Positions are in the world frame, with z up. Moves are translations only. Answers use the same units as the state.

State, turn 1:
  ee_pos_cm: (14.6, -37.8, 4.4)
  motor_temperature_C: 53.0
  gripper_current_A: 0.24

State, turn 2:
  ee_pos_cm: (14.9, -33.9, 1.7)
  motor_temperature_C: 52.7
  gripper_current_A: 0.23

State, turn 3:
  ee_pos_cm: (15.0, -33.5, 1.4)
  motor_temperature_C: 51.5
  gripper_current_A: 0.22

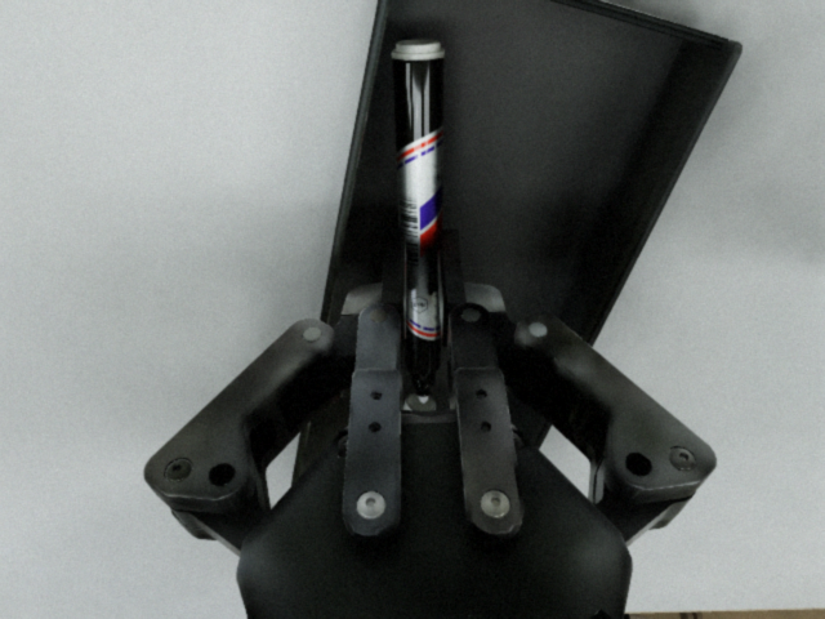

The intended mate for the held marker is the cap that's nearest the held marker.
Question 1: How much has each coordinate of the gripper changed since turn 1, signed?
(0.4, 4.3, -3.0)
